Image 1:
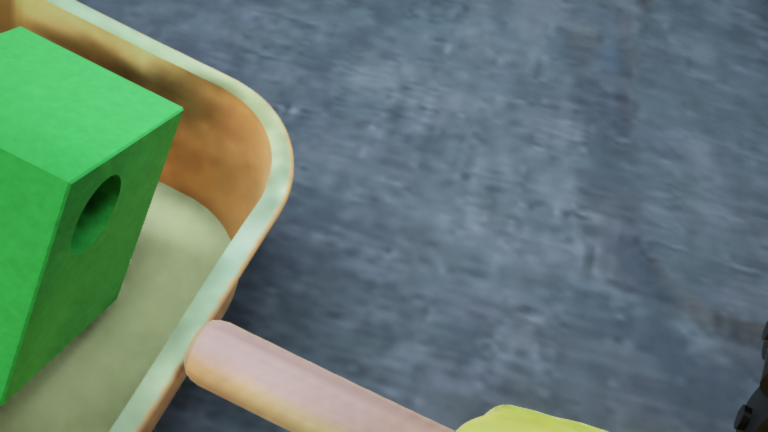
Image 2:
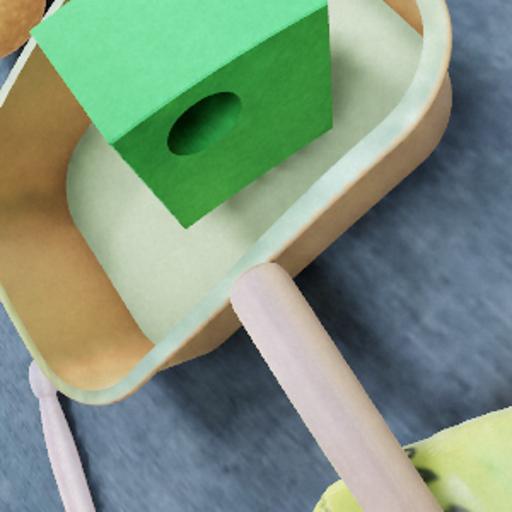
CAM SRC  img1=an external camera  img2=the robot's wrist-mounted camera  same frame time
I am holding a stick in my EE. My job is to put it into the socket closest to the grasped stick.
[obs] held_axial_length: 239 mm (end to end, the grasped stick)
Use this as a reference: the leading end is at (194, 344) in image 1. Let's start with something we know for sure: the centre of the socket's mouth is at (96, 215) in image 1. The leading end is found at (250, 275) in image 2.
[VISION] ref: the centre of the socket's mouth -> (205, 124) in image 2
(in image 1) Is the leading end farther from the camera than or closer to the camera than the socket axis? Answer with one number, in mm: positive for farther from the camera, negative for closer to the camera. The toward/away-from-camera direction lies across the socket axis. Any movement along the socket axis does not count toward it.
-4.8
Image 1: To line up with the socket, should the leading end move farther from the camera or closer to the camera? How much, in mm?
farther, 4.8 mm
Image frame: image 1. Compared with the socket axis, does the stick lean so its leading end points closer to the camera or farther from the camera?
farther
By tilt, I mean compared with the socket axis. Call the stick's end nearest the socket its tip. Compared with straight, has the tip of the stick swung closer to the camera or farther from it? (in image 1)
farther
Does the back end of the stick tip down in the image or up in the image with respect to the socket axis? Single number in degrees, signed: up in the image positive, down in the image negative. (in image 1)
2
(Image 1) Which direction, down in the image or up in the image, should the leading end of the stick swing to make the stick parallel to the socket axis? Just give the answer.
up
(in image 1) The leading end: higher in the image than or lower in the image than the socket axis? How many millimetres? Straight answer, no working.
lower, 15.6 mm
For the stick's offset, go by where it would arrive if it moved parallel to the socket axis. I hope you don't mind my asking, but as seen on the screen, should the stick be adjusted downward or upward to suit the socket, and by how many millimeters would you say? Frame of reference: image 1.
Upward, 15.6 mm
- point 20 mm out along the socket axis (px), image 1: (174, 254)
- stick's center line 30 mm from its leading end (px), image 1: (317, 402)
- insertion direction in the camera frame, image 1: [-0.89, -0.45, 0.05]
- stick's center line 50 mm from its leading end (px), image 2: (371, 455)
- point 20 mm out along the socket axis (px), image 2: (252, 182)
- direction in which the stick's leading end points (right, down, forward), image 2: [-0.54, -0.82, 0.17]
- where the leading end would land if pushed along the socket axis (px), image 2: (173, 172)
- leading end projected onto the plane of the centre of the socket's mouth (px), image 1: (56, 273)
